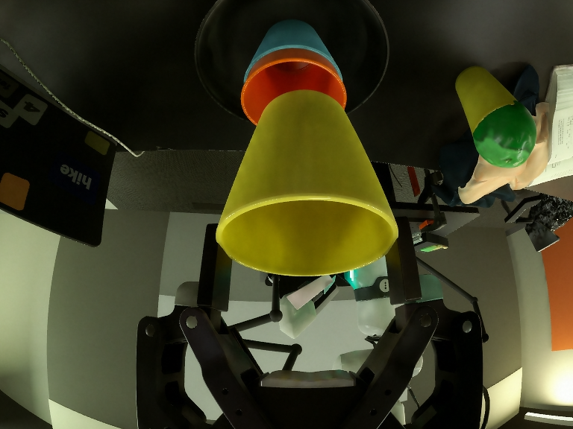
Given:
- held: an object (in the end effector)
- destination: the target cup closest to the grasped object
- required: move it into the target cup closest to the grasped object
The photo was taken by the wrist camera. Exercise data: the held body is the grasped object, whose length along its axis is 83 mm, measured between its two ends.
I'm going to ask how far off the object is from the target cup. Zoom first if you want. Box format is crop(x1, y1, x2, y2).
crop(130, 30, 460, 360)
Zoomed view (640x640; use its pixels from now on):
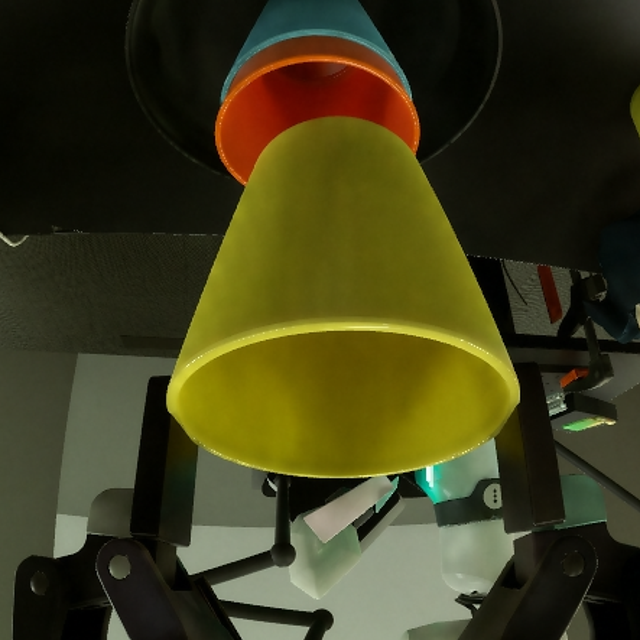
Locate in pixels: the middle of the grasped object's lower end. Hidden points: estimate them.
(337, 185)
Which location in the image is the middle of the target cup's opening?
(317, 141)
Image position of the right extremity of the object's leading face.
(420, 185)
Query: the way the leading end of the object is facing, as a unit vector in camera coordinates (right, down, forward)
[0.02, -0.85, 0.52]
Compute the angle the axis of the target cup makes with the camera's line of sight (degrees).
40 degrees
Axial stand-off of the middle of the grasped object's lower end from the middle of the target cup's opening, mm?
32 mm
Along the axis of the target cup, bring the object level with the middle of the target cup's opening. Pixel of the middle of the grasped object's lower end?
(333, 124)
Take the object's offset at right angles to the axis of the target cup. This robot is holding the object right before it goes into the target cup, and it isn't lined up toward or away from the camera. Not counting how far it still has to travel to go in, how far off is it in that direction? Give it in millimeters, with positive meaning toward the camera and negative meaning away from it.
+8 mm
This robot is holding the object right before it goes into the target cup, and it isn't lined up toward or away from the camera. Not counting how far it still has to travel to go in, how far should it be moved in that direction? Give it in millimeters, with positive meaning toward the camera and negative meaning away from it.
-8 mm
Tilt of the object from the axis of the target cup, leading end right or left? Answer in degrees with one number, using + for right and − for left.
1
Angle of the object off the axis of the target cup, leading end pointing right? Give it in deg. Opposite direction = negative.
1
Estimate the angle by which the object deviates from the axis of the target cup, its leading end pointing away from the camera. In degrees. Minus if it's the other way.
8
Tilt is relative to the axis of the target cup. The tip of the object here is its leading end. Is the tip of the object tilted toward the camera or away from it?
away
